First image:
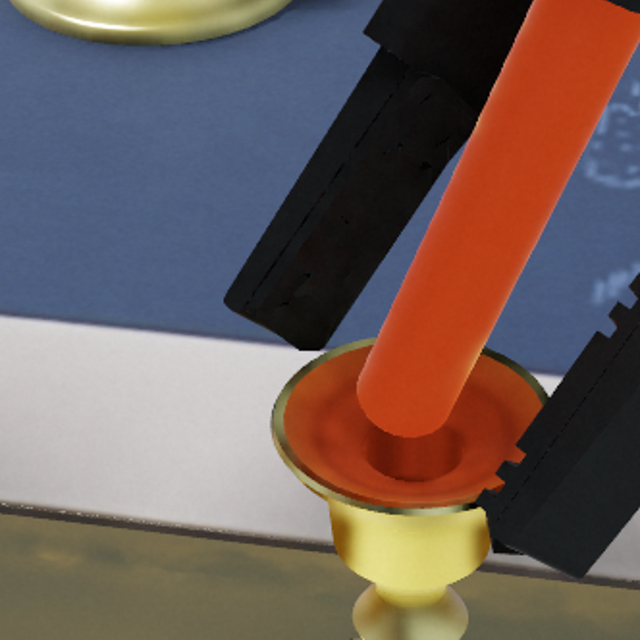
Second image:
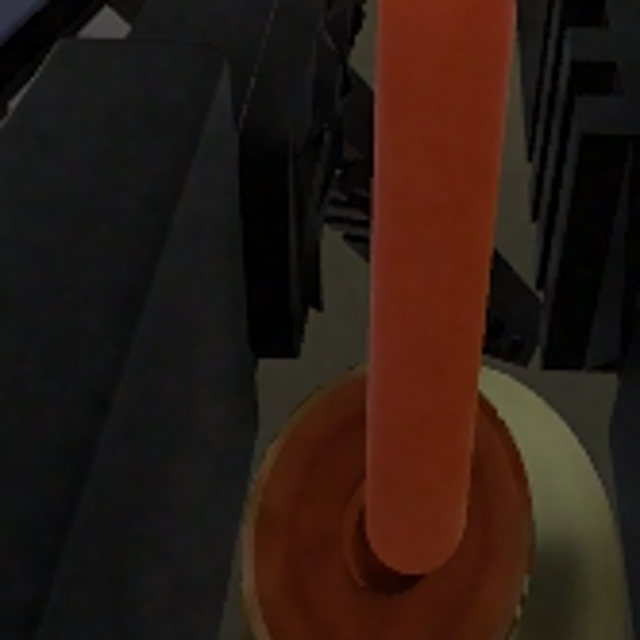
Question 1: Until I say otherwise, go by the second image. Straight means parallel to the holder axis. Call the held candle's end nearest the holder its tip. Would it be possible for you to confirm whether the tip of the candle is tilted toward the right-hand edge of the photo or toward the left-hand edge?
It is tilted toward the left-hand edge.
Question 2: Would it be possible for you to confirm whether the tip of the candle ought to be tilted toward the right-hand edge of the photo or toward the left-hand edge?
It ought to be tilted toward the right-hand edge.
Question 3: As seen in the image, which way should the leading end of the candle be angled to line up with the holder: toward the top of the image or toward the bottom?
top
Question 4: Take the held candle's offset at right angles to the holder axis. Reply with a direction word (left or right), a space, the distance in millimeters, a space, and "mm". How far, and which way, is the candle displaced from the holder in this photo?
right 3.9 mm
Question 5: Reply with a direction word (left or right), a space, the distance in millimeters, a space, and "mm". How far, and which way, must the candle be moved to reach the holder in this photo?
left 3.9 mm
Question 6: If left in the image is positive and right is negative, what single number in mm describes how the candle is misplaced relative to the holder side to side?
-3.9 mm
